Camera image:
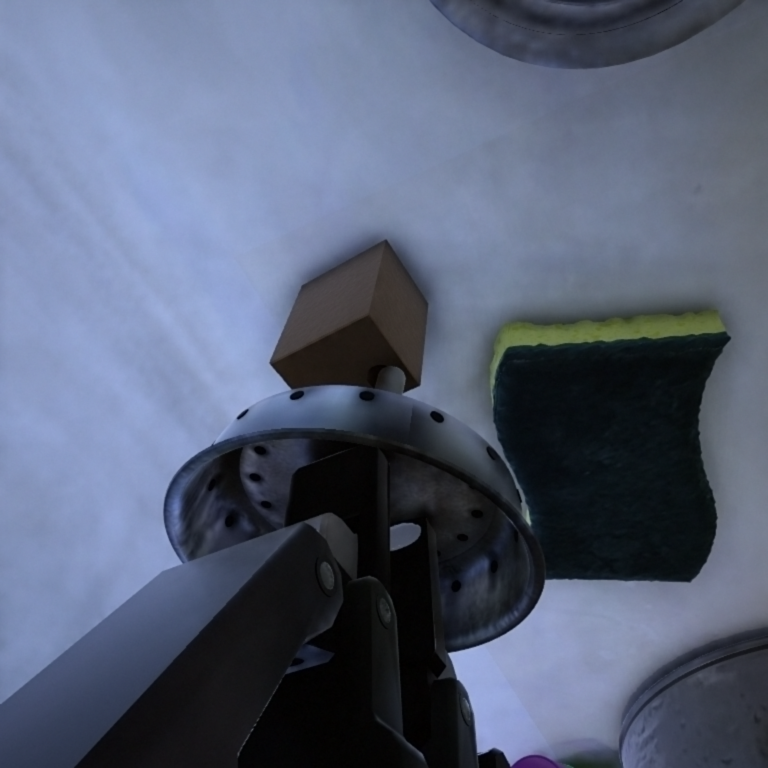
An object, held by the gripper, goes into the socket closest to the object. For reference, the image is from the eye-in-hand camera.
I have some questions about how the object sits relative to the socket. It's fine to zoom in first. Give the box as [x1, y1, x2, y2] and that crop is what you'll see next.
[340, 330, 460, 450]
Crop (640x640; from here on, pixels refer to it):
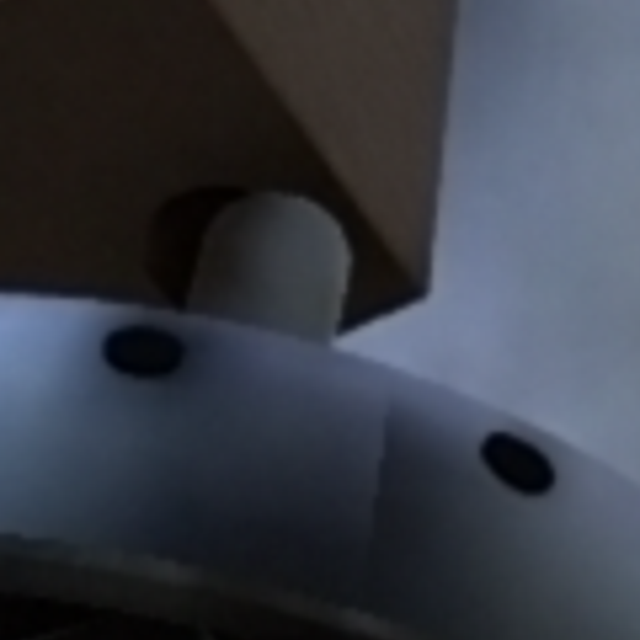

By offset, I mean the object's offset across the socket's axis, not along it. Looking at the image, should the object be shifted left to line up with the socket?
Yes

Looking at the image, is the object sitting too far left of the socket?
No

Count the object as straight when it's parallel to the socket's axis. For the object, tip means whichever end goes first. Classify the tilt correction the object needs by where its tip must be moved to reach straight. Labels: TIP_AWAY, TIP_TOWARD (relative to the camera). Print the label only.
TIP_AWAY

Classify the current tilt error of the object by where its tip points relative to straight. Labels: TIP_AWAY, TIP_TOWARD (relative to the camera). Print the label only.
TIP_TOWARD

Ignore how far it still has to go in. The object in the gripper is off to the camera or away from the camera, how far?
To the camera, 3 mm.

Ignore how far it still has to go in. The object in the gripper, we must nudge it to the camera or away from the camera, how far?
Away from the camera, 3 mm.

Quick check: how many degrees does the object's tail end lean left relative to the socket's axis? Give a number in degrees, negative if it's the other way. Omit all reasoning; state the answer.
3

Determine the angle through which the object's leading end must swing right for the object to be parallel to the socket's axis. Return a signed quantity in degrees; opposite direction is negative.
-3
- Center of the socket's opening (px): (222, 253)
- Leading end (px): (280, 237)
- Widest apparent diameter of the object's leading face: 147 px
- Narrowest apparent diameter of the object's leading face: 108 px
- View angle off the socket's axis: 36°
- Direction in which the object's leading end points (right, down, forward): [0.16, -0.67, 0.73]
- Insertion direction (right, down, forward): [0.10, -0.59, 0.80]
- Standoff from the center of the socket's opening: 2 mm
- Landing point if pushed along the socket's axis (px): (283, 214)
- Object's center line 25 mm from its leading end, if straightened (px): (231, 546)
